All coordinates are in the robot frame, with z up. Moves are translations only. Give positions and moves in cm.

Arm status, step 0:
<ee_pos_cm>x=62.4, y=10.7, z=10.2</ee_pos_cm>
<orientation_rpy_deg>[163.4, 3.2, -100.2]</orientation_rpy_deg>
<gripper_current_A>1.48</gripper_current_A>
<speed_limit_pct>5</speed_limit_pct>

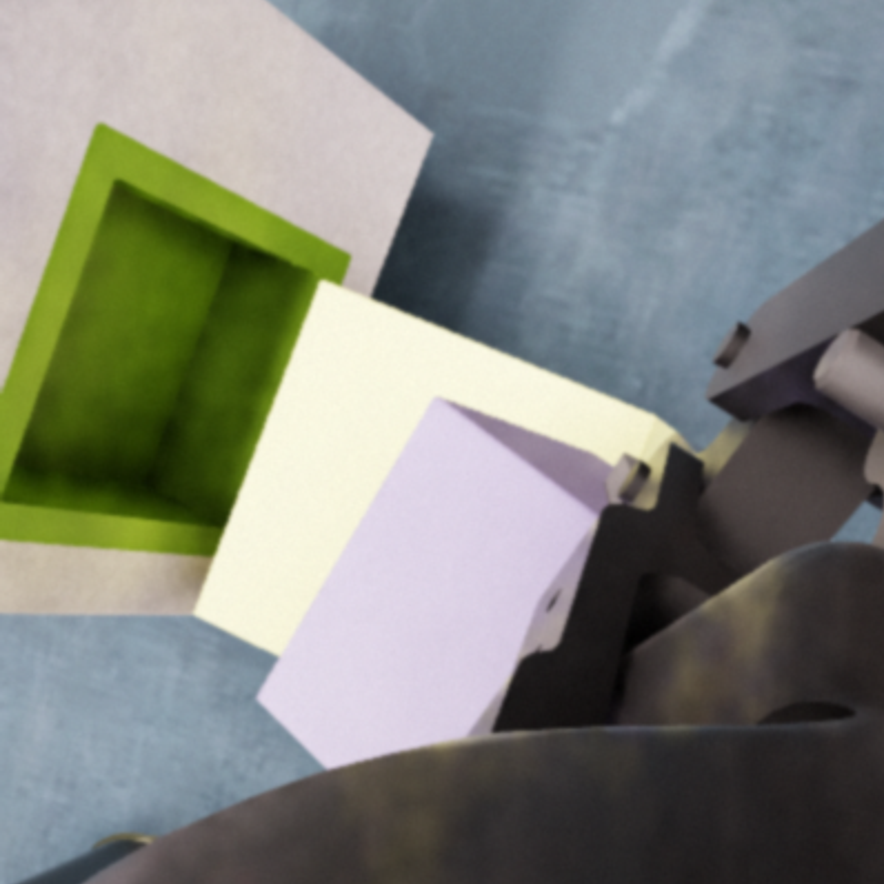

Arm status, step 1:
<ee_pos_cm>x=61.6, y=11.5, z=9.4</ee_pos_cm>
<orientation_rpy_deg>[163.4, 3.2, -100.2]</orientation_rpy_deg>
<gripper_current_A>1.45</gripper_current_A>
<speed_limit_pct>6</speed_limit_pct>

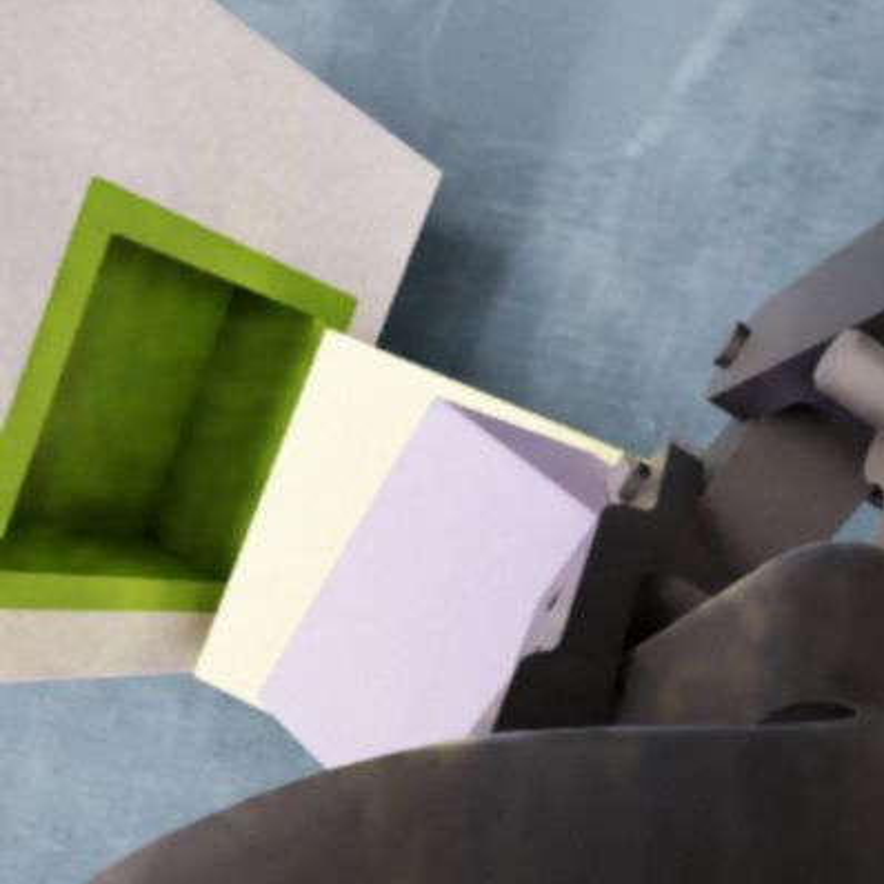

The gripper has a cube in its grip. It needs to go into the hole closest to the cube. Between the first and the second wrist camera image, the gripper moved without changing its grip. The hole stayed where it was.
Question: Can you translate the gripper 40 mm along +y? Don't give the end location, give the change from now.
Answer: x=0.0, y=4.0, z=0.0

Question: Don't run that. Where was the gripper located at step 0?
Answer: x=62.4, y=10.7, z=10.2

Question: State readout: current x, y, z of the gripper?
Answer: x=61.6, y=11.5, z=9.4
